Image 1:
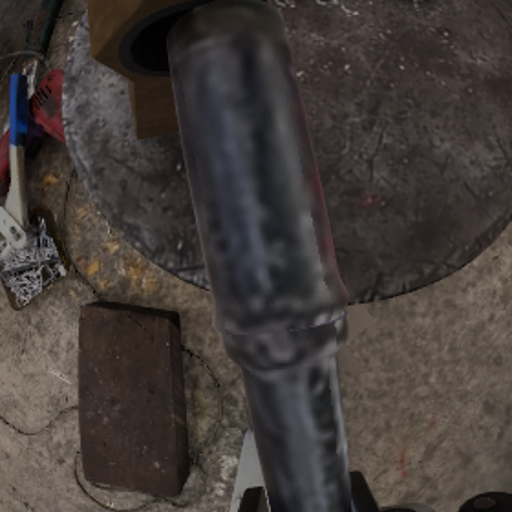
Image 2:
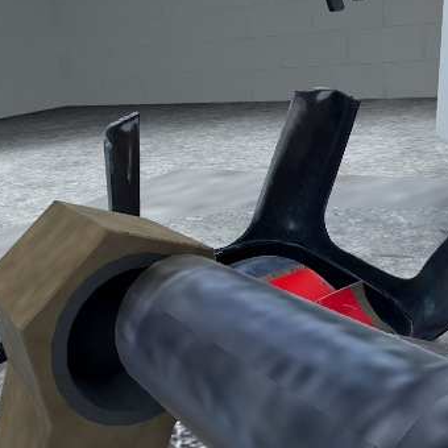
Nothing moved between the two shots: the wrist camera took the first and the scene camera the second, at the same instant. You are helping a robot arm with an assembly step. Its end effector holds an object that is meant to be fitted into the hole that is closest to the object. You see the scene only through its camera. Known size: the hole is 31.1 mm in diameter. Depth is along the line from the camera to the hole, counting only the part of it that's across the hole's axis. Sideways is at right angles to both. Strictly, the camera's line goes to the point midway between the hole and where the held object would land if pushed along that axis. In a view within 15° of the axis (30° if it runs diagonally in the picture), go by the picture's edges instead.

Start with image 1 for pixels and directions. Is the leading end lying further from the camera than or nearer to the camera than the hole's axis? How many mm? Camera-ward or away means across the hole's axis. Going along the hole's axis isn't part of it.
Nearer, 2.4 mm
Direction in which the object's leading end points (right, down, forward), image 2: [-0.51, -0.14, 0.85]
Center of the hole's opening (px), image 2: [138, 340]
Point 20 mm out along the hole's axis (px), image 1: [203, 106]
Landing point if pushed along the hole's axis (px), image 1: [224, 30]
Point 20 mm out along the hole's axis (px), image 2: [184, 378]
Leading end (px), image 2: [180, 322]
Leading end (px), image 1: [225, 33]
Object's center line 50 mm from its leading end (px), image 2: [332, 419]

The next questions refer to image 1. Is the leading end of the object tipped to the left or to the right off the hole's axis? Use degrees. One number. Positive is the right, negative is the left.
1
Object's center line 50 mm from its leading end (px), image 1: [263, 214]
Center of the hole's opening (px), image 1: [190, 42]

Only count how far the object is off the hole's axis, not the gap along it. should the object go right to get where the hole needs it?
no

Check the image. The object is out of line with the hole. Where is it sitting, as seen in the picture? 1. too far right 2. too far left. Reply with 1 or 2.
1

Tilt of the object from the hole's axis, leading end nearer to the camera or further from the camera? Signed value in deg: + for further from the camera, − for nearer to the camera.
2
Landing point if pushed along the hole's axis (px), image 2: [177, 321]

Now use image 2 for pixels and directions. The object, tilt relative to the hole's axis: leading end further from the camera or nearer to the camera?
Further
